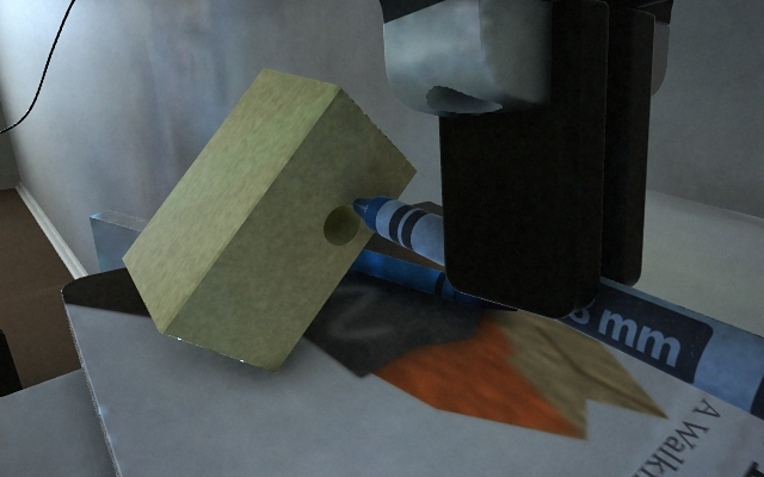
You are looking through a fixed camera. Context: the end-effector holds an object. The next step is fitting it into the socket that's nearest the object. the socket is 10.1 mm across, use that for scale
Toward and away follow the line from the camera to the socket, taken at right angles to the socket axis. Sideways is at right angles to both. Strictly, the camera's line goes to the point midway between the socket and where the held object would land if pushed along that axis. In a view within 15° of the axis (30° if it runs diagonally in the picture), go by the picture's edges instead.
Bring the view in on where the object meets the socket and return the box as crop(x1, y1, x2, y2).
crop(320, 110, 460, 250)
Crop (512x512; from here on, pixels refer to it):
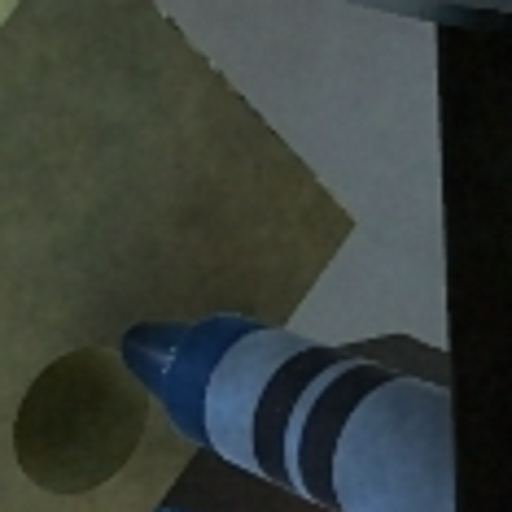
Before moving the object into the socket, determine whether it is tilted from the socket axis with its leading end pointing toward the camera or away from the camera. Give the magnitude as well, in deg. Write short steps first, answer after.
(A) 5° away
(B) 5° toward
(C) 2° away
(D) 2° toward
Leading end at (134, 343)
20 mm back along its center line: (345, 432)
If it were straight, that would be at (341, 455)
The difference has a component of 7.7 px toward the camera
At about 12.64 px/mm, that's 7.7 / 12.64 = 0.6 mm
Its rear end leans asin(0.6 / 20) = 2° that way, so its leading end points away from the camera
Answer: C
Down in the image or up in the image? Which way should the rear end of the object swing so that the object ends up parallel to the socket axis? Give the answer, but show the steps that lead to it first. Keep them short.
Leading end at (134, 343)
20 mm back along its center line: (345, 432)
If it were straight, that would be at (341, 455)
The difference has a component of 21.2 px up in the image
At about 18.46 px/mm, that's 21.2 / 18.46 = 1.1 mm
Its rear end leans asin(1.1 / 20) = 3° that way, so its leading end points down in the image
Answer: down
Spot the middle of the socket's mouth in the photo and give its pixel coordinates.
(82, 421)
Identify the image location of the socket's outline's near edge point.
(26, 390)
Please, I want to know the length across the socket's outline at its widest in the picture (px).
158 px
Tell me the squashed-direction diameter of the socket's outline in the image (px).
122 px
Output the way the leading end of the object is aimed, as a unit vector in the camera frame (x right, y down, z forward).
[-0.61, -0.30, 0.74]
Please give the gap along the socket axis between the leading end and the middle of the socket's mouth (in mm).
1.5 mm
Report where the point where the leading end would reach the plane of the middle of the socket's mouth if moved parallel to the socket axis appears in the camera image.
(120, 335)
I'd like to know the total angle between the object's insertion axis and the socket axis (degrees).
4°
